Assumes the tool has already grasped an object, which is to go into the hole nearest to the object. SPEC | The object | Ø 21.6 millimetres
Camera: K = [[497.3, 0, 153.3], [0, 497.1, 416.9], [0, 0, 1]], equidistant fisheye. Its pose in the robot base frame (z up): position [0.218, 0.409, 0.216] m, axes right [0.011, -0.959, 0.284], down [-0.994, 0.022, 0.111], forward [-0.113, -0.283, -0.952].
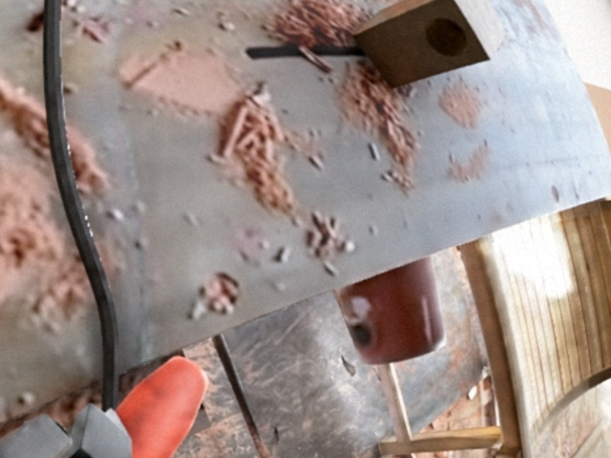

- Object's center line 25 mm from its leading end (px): x=143, y=432
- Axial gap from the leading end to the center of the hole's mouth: 235.6 mm
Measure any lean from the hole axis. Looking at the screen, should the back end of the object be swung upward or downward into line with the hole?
downward
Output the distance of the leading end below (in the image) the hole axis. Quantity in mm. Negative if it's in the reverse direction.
0.6
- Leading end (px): x=189, y=372
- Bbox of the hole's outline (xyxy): [424, 18, 467, 56]
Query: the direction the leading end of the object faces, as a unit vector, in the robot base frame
[0.71, -0.66, -0.26]
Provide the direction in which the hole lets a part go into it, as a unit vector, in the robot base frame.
[0.78, -0.62, 0.00]
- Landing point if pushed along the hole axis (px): x=445, y=38
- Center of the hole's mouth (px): x=445, y=37
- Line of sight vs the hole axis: 30°
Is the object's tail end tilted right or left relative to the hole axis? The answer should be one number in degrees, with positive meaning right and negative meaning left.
1
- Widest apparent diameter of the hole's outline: 46 px
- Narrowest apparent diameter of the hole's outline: 34 px
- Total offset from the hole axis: 0.6 mm
